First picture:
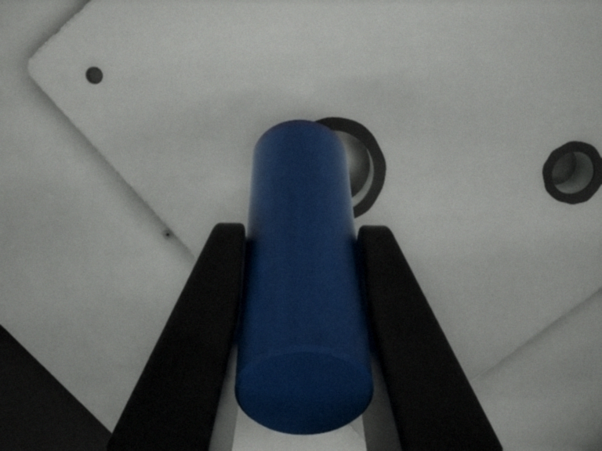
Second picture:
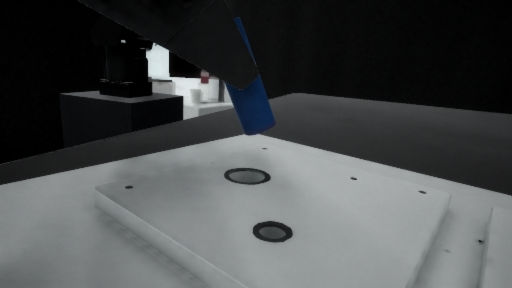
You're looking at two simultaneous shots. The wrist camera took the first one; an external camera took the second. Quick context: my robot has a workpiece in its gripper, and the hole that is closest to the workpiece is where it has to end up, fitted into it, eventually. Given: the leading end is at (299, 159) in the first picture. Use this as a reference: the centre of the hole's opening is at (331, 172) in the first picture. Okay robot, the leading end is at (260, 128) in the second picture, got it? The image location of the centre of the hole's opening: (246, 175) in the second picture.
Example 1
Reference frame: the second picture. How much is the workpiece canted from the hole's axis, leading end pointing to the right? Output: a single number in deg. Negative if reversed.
23
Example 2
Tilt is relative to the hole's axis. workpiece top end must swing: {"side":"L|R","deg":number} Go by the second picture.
{"side":"R","deg":23}
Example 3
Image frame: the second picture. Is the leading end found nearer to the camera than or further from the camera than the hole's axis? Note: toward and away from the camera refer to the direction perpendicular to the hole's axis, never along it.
Further
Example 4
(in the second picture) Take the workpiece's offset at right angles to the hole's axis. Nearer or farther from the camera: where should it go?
nearer
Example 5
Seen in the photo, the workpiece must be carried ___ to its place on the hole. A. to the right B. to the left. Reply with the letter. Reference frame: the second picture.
B
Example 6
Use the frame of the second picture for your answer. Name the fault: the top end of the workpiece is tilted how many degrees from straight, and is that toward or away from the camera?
5 degrees toward the camera
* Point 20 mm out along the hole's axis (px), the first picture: (337, 193)
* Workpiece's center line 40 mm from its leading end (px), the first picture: (302, 331)
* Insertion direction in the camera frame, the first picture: [-0.01, -0.25, 0.97]
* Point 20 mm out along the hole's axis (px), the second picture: (249, 134)
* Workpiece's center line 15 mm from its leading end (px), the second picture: (249, 99)
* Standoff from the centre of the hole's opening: 21.3 mm
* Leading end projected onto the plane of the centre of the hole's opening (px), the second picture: (257, 170)
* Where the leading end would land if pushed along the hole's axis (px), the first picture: (298, 142)
